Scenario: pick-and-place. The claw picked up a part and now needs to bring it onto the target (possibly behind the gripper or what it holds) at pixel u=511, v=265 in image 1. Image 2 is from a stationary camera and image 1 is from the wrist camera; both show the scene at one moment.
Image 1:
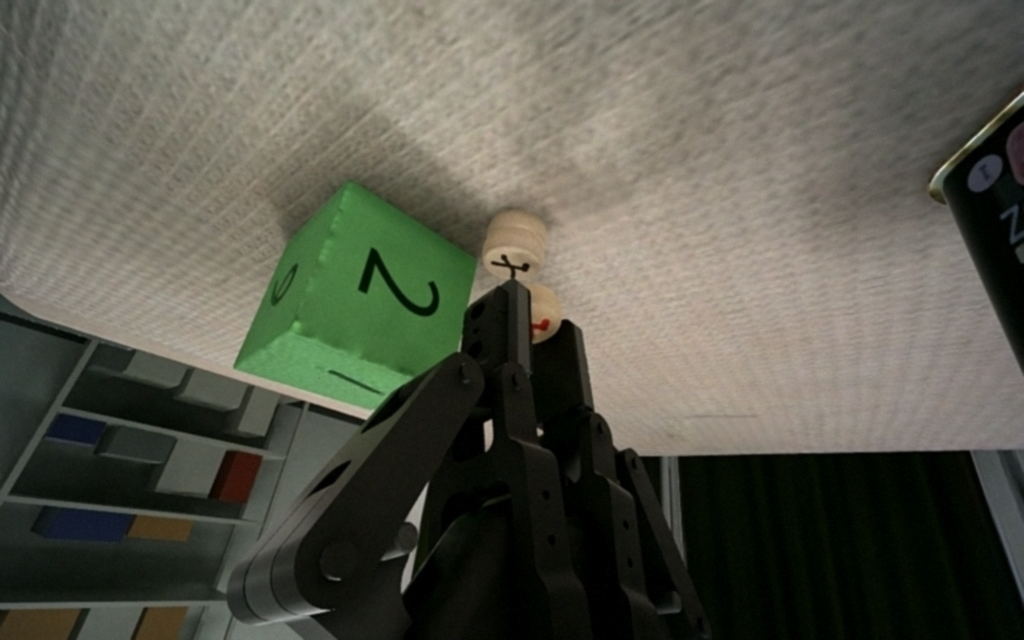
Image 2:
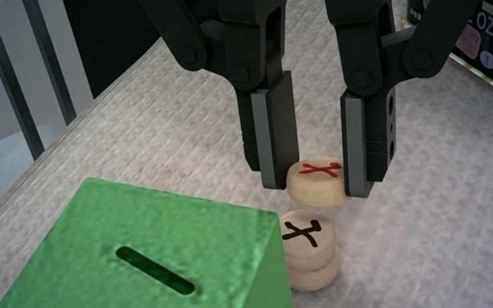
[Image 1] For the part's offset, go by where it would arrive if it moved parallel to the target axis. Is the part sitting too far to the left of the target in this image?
No
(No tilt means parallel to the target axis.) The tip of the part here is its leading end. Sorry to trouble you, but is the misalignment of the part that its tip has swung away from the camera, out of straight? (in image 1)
Yes
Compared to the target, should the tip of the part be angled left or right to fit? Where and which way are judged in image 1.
Right.
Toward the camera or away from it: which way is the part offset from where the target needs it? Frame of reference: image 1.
Away
